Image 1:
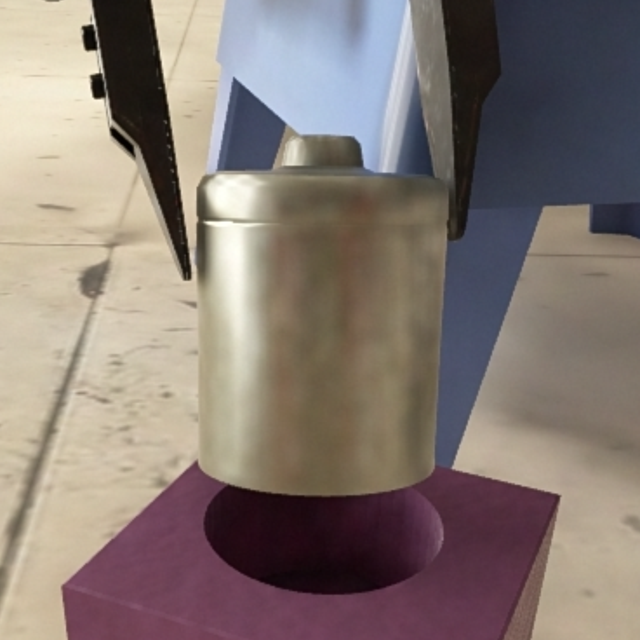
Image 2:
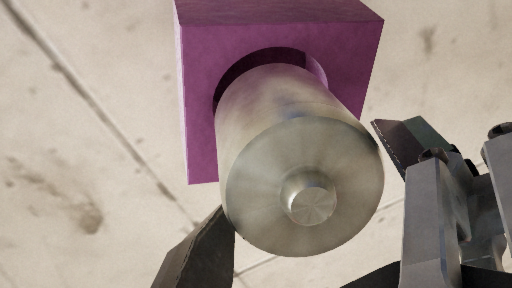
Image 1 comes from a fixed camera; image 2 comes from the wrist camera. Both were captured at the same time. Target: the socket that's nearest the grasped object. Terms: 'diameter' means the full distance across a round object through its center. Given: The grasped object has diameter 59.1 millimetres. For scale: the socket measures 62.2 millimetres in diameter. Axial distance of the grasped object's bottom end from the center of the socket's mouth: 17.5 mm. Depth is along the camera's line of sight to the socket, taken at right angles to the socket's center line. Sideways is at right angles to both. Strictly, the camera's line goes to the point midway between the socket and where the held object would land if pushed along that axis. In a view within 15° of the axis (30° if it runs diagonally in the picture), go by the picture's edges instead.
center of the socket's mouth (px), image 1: (323, 521)
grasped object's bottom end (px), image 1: (315, 462)
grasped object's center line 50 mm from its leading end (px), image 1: (320, 256)
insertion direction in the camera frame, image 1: [-0.03, 0.84, 0.54]
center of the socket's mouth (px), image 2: (271, 102)
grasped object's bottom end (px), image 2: (275, 122)
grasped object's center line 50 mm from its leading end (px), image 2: (295, 168)
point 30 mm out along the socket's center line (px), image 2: (287, 135)
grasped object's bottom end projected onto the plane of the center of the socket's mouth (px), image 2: (266, 104)
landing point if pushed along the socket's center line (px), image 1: (312, 520)
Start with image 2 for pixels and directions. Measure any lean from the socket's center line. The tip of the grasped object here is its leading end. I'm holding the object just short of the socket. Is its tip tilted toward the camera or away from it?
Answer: Away from the camera.
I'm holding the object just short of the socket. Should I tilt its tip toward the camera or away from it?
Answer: Toward the camera.
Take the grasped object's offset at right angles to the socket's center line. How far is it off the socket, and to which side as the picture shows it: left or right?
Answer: 3 mm to the left
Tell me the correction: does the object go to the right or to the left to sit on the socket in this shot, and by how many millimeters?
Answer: To the right, 3 millimeters
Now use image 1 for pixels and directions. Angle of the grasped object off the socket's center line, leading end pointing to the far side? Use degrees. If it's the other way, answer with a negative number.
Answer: -15
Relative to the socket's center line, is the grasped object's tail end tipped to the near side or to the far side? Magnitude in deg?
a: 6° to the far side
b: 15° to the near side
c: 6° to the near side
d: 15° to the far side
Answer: d
